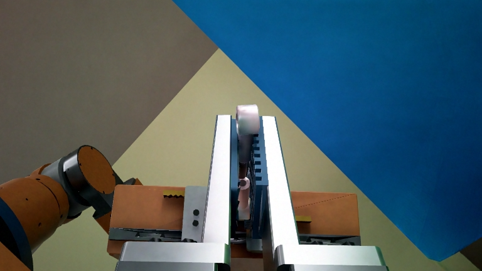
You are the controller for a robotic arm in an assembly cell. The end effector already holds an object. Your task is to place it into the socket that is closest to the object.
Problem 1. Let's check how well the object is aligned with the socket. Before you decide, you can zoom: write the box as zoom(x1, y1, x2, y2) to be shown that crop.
zoom(190, 100, 290, 200)
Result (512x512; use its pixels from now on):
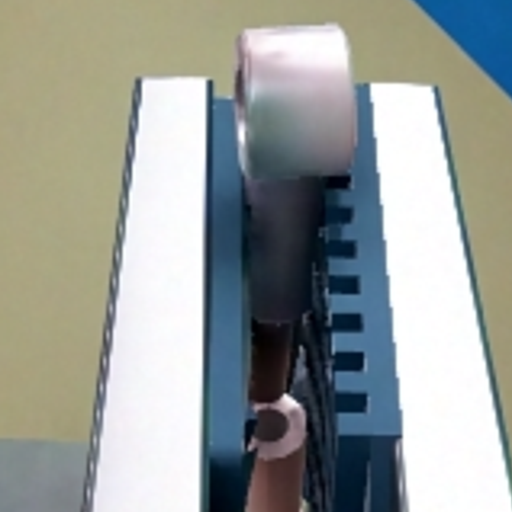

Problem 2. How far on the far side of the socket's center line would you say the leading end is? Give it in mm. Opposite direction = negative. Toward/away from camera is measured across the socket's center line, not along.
1.7

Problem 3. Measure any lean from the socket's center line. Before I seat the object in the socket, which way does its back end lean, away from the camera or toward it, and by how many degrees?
Away from the camera, by 2 degrees.

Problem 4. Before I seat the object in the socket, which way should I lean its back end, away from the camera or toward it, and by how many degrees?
Toward the camera, by 2 degrees.

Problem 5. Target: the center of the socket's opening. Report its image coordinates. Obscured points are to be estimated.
(268, 426)

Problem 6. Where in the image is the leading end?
(265, 389)

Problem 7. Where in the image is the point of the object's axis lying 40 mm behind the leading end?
(295, 82)

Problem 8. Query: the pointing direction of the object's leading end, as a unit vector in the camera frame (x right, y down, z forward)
[-0.05, 0.59, 0.81]

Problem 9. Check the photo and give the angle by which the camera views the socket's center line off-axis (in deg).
28 deg

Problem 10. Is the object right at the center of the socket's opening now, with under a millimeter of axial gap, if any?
No

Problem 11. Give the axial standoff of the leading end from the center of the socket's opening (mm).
2.9 mm

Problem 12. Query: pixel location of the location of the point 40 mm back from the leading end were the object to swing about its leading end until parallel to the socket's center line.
(298, 97)

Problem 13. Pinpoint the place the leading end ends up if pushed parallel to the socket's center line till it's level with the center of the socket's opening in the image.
(263, 406)
